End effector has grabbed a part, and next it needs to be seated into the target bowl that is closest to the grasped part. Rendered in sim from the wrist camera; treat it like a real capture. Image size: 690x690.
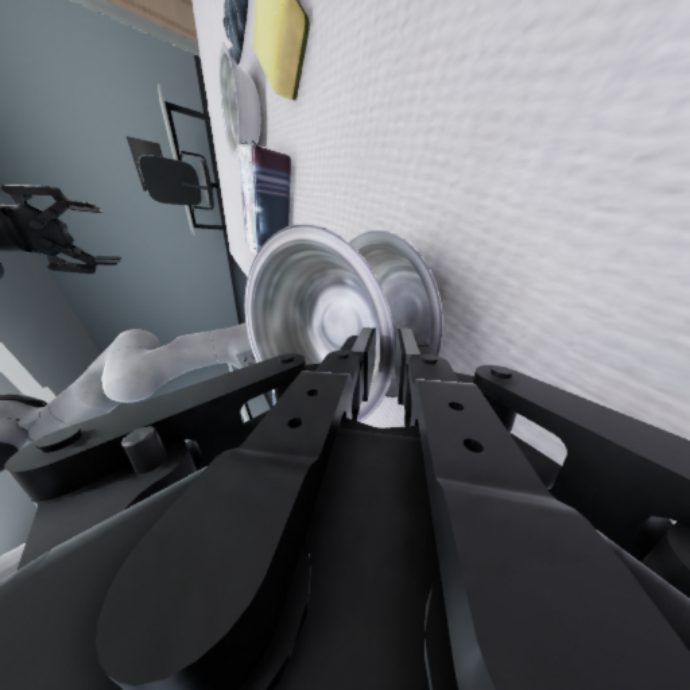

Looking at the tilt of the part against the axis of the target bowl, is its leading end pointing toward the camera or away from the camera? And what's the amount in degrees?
19.6 degrees away
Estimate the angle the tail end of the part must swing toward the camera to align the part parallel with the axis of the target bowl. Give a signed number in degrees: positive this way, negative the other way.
-19.6
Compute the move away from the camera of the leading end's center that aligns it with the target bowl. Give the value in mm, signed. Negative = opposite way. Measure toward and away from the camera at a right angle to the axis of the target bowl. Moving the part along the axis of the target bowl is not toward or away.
-12
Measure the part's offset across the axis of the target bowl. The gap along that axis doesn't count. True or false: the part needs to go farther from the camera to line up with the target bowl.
False
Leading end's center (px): (341, 325)
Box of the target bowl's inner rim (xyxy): [331, 242, 430, 388]
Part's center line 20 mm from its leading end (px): (325, 330)
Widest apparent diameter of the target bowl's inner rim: 148 px
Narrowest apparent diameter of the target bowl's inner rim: 98 px
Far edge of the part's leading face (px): (312, 332)
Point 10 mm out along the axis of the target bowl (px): (358, 322)
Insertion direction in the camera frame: [0.82, -0.22, 0.53]
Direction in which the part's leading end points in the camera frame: [0.59, -0.24, 0.77]
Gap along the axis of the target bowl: 20 mm
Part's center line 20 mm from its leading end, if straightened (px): (319, 330)
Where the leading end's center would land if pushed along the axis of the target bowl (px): (359, 322)
